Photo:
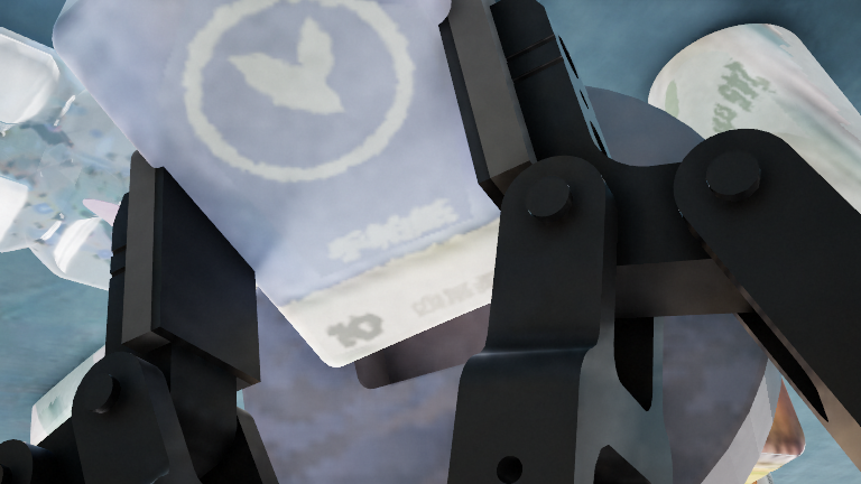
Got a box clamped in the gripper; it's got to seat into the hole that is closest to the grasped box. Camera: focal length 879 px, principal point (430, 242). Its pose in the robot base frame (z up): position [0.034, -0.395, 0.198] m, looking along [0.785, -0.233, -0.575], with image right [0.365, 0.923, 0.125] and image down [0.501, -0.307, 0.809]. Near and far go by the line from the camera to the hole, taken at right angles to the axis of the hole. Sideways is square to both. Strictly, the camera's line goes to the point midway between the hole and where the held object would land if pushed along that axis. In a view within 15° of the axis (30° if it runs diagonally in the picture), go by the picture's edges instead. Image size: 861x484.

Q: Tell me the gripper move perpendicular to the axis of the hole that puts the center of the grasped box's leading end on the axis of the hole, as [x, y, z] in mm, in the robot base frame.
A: [0.0, 0.1, -7.2]
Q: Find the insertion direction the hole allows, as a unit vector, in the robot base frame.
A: [1.00, 0.00, 0.00]
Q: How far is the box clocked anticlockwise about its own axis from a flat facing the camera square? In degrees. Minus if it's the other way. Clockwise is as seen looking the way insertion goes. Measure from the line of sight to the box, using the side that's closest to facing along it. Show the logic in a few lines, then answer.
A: Across its leading end, its midline runs from (331, 338) to (591, 231)
Square to the camera, that would run from (334, 370) to (575, 204)
So it's rolled about 21° clockwise
=> -21
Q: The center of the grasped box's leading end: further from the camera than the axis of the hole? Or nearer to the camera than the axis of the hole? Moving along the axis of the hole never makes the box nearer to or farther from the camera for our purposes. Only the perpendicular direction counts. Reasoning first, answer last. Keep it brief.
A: Leading end at (455, 287), hole at (480, 297)
Gap along the axis ≈ 17.7 mm
Pushed straight in, it lands at (485, 328)
Its miss has a component of 28.2 px nearer to the camera
Scale that way ≈ 4.23 px/mm
Offset = 28.2 / 4.23 = 6.7 mm
=> Nearer
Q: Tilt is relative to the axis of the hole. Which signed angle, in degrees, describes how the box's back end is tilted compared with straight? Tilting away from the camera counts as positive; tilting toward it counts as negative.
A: +20°
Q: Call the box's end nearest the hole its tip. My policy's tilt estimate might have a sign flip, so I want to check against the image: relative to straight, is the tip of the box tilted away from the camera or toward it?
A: The tip is tilted toward the camera.
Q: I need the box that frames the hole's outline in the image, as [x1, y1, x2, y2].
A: [341, 205, 637, 387]
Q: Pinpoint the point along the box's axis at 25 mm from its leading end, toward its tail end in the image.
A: (385, 186)
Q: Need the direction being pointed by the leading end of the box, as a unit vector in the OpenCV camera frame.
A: [0.48, 0.70, 0.52]
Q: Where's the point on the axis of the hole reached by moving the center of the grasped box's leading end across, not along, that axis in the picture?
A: (449, 254)
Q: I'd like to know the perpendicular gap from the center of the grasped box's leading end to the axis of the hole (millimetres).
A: 7.2
